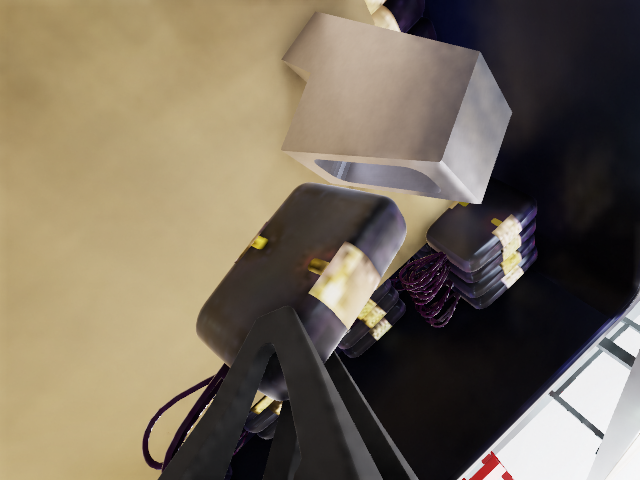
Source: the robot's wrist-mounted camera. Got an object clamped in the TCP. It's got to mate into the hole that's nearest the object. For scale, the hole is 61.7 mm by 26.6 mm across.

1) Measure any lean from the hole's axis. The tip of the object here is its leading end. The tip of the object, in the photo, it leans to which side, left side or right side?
right
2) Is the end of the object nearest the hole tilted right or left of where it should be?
right
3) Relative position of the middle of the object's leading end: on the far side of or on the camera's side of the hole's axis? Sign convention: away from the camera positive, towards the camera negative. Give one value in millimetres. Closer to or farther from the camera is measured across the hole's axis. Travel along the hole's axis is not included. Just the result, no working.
-0.5
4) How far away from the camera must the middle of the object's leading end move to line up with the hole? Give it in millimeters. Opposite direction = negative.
0.5
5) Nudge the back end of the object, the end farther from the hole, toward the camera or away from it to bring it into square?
Away from it
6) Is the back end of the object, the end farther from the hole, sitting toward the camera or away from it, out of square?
Toward the camera
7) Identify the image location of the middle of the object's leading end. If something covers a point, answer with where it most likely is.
(355, 198)
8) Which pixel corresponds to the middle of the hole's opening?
(372, 175)
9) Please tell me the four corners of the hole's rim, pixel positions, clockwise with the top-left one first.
(307, 158), (419, 168), (447, 195), (339, 180)
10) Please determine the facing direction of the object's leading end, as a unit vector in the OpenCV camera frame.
[0.56, -0.77, 0.30]
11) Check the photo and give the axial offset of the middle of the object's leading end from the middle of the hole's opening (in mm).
12.4 mm
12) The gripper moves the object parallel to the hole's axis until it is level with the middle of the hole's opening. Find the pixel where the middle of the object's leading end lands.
(365, 172)
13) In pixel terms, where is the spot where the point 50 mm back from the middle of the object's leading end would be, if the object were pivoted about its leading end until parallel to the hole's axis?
(316, 304)
